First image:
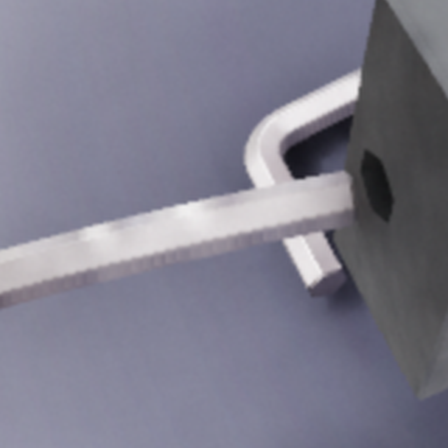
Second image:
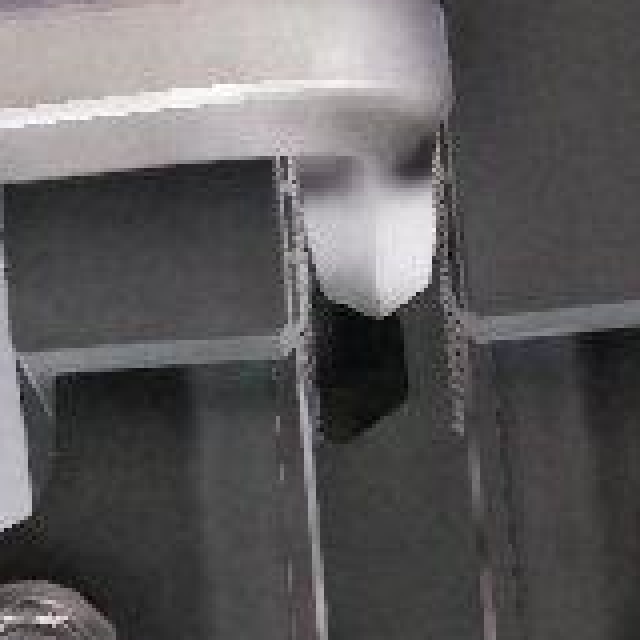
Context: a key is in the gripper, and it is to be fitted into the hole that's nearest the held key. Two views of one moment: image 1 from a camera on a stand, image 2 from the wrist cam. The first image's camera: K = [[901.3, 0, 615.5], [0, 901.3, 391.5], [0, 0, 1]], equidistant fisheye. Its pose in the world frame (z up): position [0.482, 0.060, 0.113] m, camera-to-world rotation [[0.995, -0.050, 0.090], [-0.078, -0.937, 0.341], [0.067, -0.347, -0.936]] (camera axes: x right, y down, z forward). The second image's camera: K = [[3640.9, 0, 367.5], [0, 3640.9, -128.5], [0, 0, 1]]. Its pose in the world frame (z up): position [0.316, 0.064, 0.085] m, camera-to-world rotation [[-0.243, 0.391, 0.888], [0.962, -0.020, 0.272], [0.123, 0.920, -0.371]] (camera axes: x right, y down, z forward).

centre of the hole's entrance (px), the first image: (376, 186)
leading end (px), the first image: (352, 197)
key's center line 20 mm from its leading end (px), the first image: (151, 241)
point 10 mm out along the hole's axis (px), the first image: (275, 217)
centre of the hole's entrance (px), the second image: (333, 364)
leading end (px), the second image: (372, 258)
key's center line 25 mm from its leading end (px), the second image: (369, 204)
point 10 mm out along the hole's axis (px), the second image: (286, 383)
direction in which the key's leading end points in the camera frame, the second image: [0.01, 0.19, 0.98]
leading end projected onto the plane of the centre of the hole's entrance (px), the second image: (376, 257)
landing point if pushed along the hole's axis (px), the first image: (360, 194)
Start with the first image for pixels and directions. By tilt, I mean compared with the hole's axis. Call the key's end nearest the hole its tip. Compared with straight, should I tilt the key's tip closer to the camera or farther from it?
Farther from the camera.
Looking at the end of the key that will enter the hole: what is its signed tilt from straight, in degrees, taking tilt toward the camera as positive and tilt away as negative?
11.4°
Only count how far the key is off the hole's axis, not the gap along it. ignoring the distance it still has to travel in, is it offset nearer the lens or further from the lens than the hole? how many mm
further from the lens, 5.1 mm
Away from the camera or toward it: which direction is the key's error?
Away from the camera.
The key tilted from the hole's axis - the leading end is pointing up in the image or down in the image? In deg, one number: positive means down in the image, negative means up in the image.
+6.1
